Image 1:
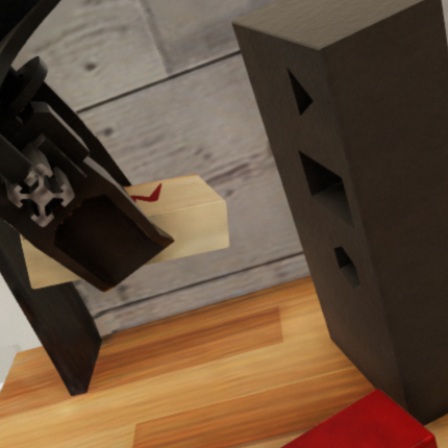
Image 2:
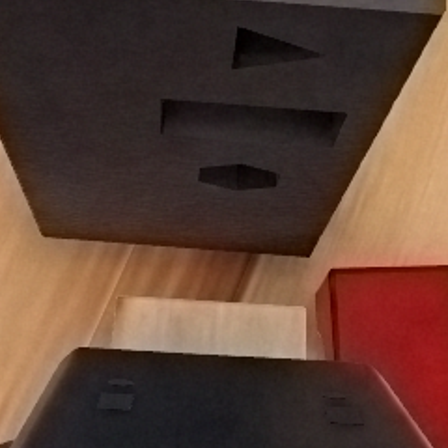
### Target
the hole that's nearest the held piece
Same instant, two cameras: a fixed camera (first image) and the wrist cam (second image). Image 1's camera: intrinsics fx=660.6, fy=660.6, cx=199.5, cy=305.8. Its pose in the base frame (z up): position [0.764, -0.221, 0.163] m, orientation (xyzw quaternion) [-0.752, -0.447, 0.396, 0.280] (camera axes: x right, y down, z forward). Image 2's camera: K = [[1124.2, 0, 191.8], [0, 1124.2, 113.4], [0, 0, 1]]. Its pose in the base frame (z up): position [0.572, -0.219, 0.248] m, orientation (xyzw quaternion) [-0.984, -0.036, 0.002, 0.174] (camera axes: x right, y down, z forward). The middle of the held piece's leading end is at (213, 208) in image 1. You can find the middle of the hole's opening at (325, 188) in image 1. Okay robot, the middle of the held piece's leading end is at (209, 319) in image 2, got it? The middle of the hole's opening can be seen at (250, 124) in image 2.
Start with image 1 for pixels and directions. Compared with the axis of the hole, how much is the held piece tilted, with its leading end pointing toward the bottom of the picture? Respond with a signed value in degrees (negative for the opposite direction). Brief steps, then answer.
Leading end at (213, 208)
50 mm back along its center line: (56, 237)
If it were straight, that would be at (71, 278)
The difference has a component of 41.6 px toward the top of the picture
At about 3.3 px/mm, that's 41.6 / 3.3 = 12.6 mm
Its back end leans asin(12.6 / 50) = 15° that way, so its leading end points toward the bottom of the picture
Final answer: 15
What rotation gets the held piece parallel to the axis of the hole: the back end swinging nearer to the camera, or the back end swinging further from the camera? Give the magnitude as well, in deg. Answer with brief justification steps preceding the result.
If it were straight, the held piece would be seen about 81° from end-on
It's seen about 74° from end-on
Its back end leans 81 - 74 = 7° nearer to the camera, so its leading end points further from the camera
Final answer: further, 7°
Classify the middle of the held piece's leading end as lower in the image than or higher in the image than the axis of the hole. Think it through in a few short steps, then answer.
Leading end at (213, 208), hole at (325, 188)
Gap along the axis ≈ 35.4 mm
Pushed straight in, it lands at (312, 160)
Its miss has a component of 30.4 px toward the top of the picture
Scale that way ≈ 3.13 px/mm
Offset = 30.4 / 3.13 = 9.7 mm
Final answer: higher
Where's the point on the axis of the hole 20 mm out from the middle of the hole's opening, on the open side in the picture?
(270, 215)
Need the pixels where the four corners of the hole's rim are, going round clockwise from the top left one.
(298, 150), (341, 177), (355, 229), (311, 197)
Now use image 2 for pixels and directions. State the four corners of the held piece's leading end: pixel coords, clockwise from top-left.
(116, 290), (305, 302), (295, 347), (119, 335)
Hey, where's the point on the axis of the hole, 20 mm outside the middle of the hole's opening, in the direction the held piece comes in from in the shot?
(243, 237)
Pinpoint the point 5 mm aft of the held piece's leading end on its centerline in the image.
(207, 349)
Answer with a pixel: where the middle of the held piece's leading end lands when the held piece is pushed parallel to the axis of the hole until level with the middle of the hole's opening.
(223, 105)
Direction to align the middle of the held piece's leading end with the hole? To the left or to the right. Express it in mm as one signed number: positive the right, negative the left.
4.7
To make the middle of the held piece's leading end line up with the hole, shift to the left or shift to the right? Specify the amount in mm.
right, 4.7 mm
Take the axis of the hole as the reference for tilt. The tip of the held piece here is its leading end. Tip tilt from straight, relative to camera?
17° away from the camera.
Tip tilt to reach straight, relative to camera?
17° toward the camera.
